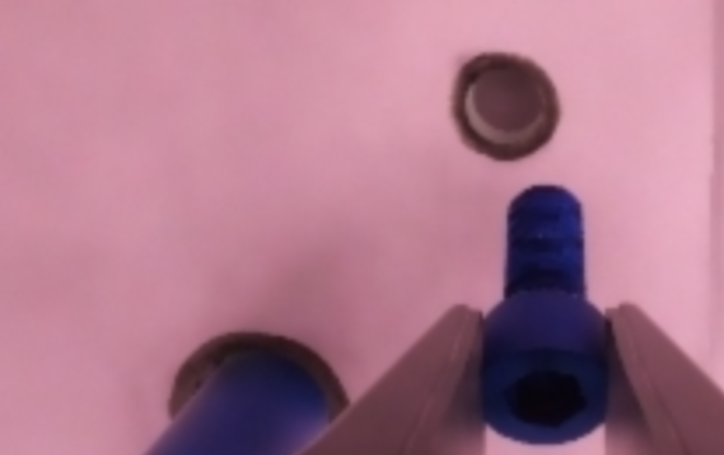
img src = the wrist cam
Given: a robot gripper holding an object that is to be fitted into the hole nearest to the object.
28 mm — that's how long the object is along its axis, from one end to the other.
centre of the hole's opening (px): [503, 107]
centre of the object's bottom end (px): [545, 212]
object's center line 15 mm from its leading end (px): [545, 303]
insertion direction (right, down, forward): [-0.05, -0.29, 0.96]
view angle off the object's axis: 36.1 degrees
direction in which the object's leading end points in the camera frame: [-0.05, -0.64, 0.77]
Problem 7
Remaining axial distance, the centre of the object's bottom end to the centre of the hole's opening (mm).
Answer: Unclear when looking along the axis: roughly 8 to 21 mm. A side view would help.
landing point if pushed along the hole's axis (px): [547, 191]
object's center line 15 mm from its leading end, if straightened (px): [541, 248]
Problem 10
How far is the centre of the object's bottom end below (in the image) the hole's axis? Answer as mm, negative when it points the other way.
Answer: 10.0
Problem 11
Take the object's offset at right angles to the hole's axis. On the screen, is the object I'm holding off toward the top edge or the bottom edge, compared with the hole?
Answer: bottom
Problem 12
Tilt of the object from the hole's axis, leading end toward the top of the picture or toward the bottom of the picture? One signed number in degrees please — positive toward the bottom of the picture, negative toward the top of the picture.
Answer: -22.8
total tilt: 22.8 degrees
